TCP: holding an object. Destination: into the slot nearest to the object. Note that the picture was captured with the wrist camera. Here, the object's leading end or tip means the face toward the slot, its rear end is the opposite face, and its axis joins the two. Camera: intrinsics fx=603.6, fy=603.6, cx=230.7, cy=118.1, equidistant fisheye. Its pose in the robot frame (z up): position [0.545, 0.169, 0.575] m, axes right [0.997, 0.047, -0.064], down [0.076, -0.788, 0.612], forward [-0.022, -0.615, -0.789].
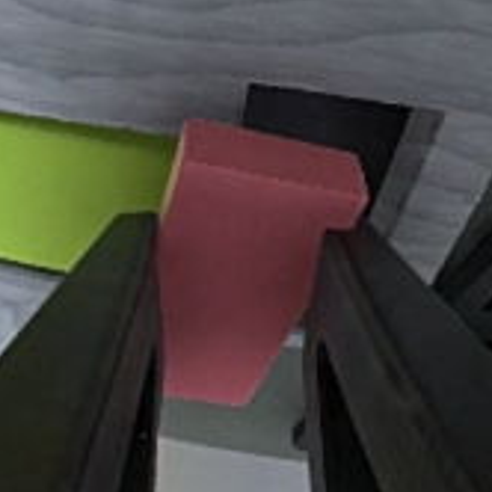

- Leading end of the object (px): x=221, y=267
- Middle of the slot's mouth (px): x=303, y=238
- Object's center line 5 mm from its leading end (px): x=221, y=298
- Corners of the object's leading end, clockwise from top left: x=186, y=112, x=359, y=151, x=244, y=366, x=121, y=347
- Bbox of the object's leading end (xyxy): [121, 112, 359, 366]
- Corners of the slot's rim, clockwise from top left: x=245, y=82, x=442, y=112, x=339, y=336, x=203, y=321
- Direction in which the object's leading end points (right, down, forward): [-0.02, -0.56, 0.83]
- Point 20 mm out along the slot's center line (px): x=305, y=373
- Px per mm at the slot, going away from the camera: 5.0
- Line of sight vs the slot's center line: 49°
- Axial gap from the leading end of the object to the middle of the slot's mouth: 0.53 cm
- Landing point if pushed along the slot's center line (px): x=224, y=236

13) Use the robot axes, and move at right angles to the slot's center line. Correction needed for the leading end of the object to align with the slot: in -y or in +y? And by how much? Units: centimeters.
+y, 0.07 cm

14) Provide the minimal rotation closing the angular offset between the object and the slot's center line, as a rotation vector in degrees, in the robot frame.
[4, -5, 0]

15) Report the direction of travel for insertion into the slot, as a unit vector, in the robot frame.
[0.00, 0.00, -1.00]

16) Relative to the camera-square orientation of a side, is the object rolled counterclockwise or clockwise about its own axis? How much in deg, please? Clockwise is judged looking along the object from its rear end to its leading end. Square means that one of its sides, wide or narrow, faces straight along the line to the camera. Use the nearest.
Clockwise, 16°

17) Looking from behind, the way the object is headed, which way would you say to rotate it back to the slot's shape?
Counterclockwise.

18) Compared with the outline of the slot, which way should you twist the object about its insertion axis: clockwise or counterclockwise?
Twist it counterclockwise.

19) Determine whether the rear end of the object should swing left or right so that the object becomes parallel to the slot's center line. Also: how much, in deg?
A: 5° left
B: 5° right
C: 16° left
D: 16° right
A

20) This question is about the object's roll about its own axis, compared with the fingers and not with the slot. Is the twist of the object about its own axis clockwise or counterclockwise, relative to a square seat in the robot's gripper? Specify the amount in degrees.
Clockwise, 14°

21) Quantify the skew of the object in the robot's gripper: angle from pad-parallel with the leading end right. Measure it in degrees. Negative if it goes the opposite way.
0

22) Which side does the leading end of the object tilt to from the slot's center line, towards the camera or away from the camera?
Away

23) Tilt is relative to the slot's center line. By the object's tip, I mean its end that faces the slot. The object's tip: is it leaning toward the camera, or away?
away
